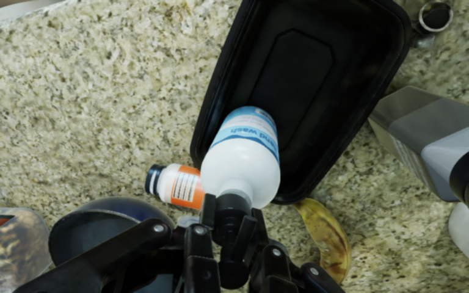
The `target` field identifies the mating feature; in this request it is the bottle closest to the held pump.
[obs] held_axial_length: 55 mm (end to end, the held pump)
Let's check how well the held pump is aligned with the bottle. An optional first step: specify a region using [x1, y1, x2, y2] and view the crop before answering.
[140, 123, 310, 293]
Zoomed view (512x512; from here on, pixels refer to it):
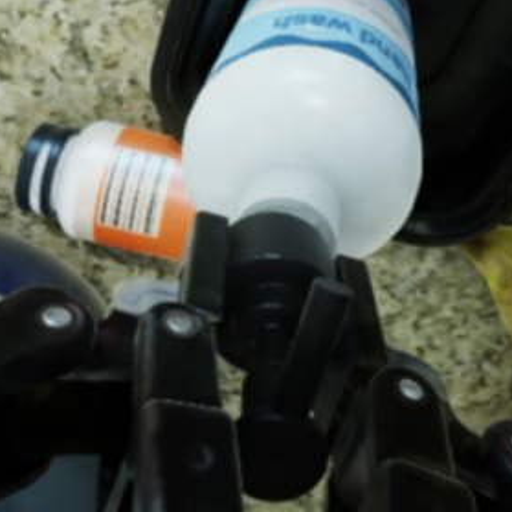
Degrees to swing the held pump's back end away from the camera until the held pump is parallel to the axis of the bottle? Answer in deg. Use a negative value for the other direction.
8
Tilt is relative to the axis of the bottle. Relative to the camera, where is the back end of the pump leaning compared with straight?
Toward the camera
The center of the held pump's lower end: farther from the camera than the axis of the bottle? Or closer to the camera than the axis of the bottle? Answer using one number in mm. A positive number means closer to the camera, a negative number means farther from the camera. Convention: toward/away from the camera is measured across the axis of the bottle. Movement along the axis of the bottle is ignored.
-0.7
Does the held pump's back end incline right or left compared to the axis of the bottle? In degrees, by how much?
Right, 7°
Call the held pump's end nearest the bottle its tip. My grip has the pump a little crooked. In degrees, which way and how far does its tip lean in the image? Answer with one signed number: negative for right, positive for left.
7°
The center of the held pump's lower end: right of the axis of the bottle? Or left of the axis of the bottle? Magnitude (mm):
Left, 1.7 mm
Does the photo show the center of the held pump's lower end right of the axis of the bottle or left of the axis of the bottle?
Left
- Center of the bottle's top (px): x=283, y=241
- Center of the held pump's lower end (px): x=271, y=267
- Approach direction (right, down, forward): [0.12, -0.40, 0.91]
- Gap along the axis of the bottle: 9.0 mm
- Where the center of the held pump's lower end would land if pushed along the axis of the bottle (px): x=276, y=242
